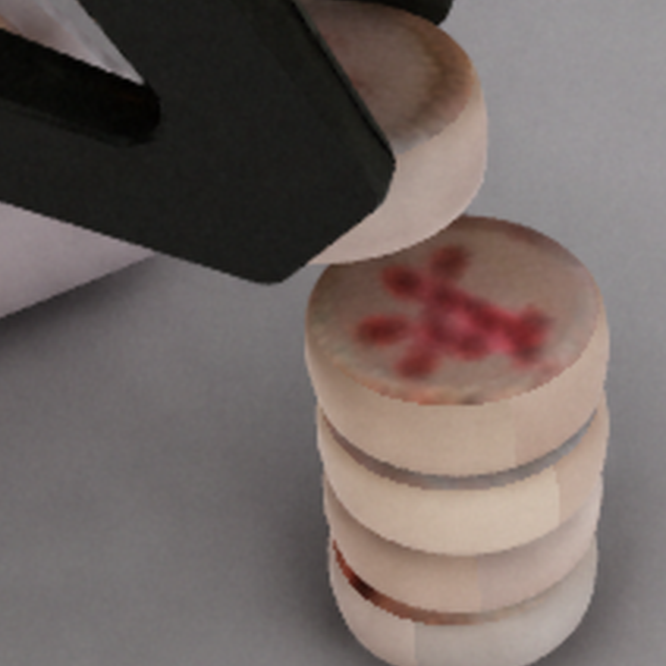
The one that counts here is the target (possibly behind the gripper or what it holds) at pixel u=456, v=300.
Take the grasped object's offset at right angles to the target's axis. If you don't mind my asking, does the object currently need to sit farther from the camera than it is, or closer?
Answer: closer

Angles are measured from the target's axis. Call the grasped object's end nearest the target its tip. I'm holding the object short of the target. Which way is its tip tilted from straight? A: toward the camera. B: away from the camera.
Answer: A

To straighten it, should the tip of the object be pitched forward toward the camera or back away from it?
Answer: The tip should be pitched back away from the camera.

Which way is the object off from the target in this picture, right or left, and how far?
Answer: Left, 9.4 mm

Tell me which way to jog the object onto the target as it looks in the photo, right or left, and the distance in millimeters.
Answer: Right, 9.4 millimeters
